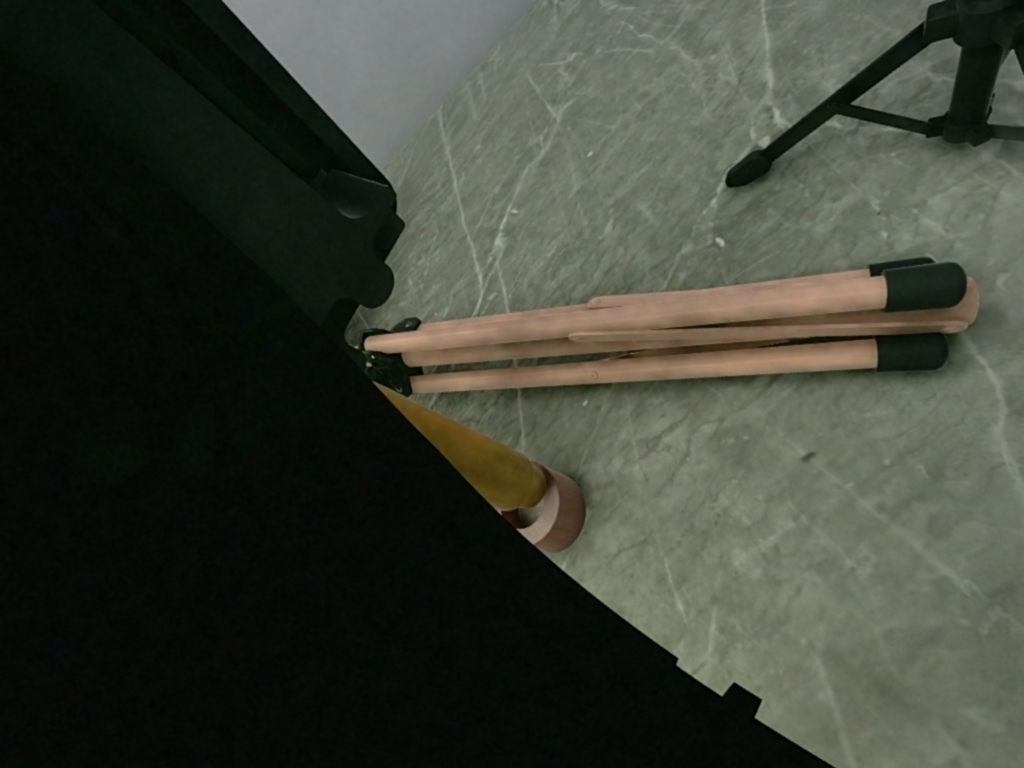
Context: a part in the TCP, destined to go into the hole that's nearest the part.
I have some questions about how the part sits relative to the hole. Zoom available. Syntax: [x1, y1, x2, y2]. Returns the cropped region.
[410, 340, 610, 540]
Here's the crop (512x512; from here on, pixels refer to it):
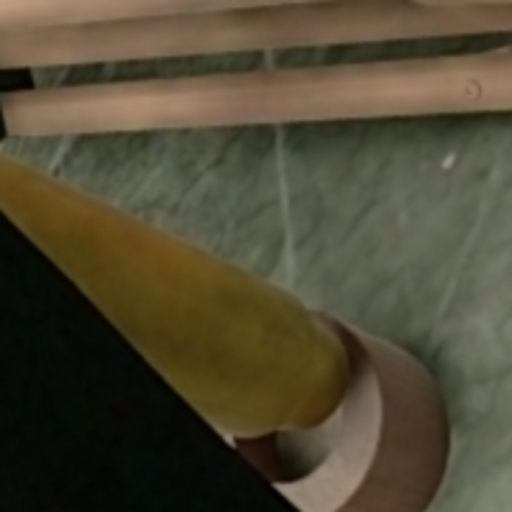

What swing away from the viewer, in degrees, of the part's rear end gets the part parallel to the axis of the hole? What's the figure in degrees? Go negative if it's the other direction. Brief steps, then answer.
If it were straight, the part would be seen about 33° from end-on
It's seen about 31° from end-on
Its rear end leans 33 - 31 = 2° toward the viewer, so its leading end points away from the viewer
Answer: 2

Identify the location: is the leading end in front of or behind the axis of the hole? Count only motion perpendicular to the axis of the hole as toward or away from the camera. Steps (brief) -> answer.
Leading end at [302, 376], hole at [285, 417]
Gap along the axis ≈ 2.7 mm
Pushed straight in, it lands at [309, 378]
Its miss has a component of 11.0 px toward the viewer
Scale that way ≈ 3.85 px/mm
Offset = 11.0 / 3.85 = 2.9 mm
Answer: in front
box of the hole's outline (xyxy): [231, 352, 341, 484]
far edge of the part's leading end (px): [259, 362]
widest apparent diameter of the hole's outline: 133 px
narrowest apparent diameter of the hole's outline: 108 px
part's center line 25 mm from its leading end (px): [242, 355]
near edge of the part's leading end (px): [348, 391]
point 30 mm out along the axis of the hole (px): [205, 391]
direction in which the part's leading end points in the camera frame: [0.51, 0.34, 0.79]
